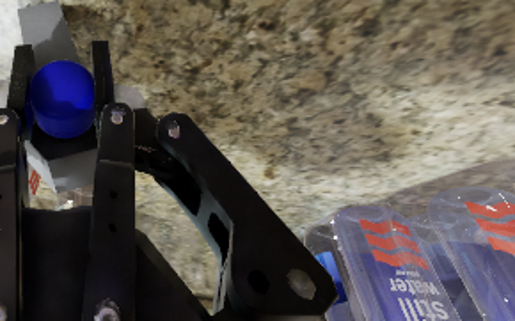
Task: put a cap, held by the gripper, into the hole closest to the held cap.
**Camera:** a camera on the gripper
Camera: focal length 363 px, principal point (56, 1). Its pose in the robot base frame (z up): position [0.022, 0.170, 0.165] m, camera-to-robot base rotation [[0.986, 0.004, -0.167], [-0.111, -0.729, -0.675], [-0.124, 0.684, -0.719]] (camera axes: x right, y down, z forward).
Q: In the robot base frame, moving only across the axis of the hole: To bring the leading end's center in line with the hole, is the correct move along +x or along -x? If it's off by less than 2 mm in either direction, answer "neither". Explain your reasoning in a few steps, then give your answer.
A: Move right ≈ -0.2 mm, along [0.96, 0.00, -0.26]
Move farther from the camera ≈ 1.5 mm, along [-0.26, 0.00, -0.96]
x: -0.2 × 0.96 + 1.5 × -0.26 = -0.6 mm
Final answer: neither

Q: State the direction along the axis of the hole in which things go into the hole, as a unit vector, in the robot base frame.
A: [0.00, -1.00, 0.00]

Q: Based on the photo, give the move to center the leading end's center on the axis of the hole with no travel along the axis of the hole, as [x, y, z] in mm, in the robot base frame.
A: [-0.6, 0.0, -1.4]

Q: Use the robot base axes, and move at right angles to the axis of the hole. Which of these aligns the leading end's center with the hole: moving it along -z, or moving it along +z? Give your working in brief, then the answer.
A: Move right ≈ -0.2 mm, along [0.96, 0.00, -0.26]
Move farther from the camera ≈ 1.5 mm, along [-0.26, 0.00, -0.96]
z: -0.2 × -0.26 + 1.5 × -0.96 = -1.4 mm
Final answer: -z
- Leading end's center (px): (65, 108)
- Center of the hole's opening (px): (65, 107)
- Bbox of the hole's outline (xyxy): [30, 78, 100, 141]
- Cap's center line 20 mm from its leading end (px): (61, 85)
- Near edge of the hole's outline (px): (71, 140)
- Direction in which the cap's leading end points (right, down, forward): [0.11, 0.71, 0.70]
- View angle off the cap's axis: 29°
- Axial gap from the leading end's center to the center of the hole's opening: 1.9 mm
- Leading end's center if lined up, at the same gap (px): (64, 105)
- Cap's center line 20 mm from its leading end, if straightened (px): (61, 83)
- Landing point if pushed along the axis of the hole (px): (66, 110)
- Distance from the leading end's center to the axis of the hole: 1.5 mm
